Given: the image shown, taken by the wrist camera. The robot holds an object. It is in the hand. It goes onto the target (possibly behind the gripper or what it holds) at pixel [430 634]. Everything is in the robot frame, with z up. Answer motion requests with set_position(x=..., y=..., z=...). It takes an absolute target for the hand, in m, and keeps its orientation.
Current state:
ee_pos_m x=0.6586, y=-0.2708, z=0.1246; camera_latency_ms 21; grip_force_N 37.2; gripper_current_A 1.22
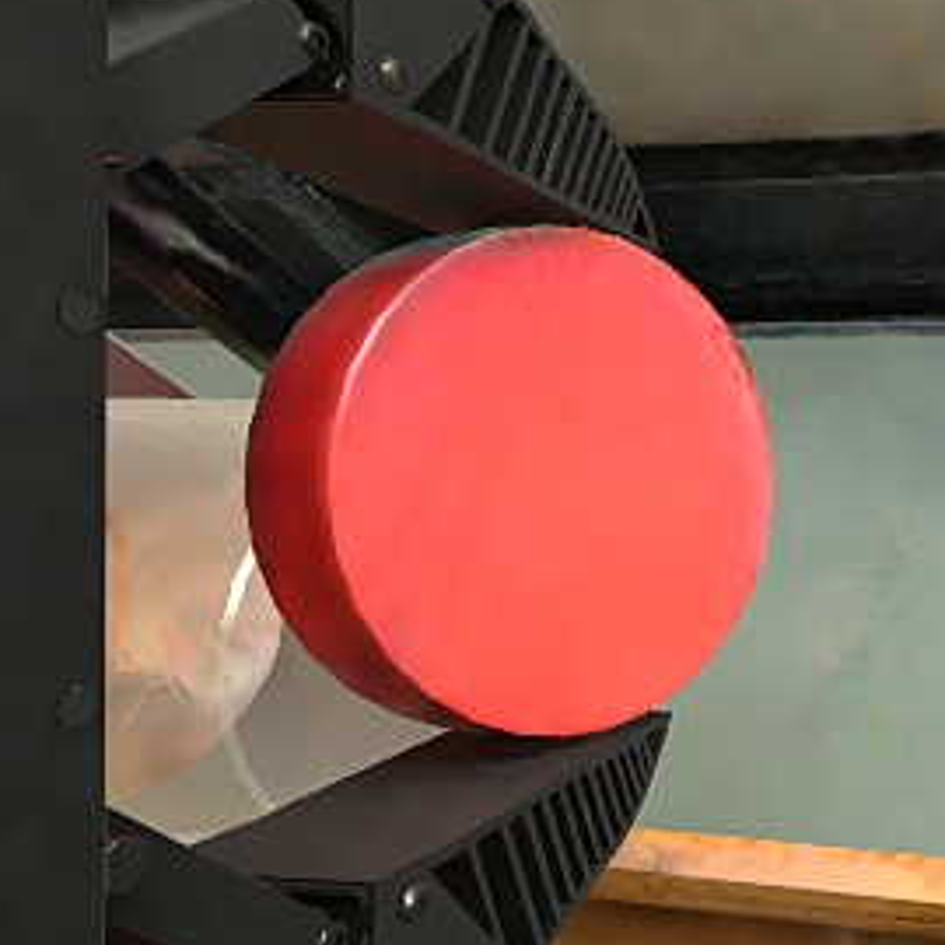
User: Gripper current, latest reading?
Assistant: 1.22 A
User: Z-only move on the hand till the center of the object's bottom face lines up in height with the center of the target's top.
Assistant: set_position(x=0.6586, y=-0.2708, z=0.1077)
